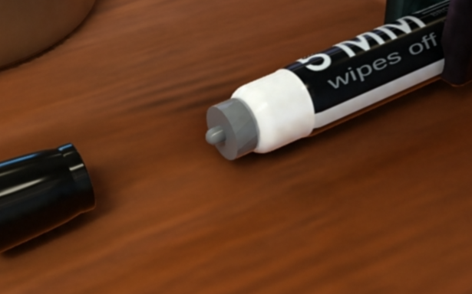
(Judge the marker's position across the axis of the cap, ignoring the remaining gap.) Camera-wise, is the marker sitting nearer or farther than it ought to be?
nearer
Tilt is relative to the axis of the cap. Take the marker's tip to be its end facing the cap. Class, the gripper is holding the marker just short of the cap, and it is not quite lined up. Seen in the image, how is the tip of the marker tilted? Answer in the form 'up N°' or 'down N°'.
down 2°
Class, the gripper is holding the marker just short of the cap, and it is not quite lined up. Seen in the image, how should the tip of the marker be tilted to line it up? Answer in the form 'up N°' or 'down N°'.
up 2°
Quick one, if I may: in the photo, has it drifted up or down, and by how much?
Down, 2 mm
